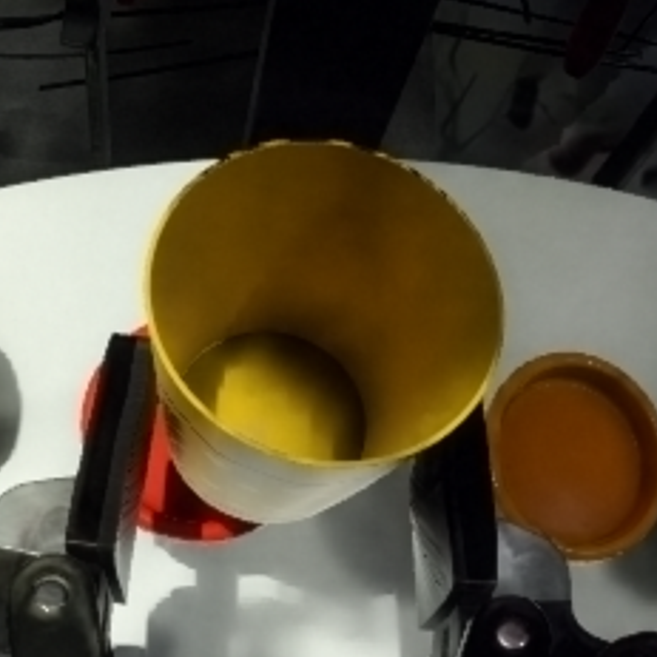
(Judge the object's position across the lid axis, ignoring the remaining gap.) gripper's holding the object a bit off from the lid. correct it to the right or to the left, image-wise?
to the left

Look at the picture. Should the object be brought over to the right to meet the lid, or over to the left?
left

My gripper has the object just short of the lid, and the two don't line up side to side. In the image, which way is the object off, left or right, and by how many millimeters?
Right, 12.5 mm

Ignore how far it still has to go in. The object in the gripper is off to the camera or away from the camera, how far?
To the camera, 4.3 mm.

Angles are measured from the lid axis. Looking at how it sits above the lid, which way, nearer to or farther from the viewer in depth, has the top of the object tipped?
Away from the viewer
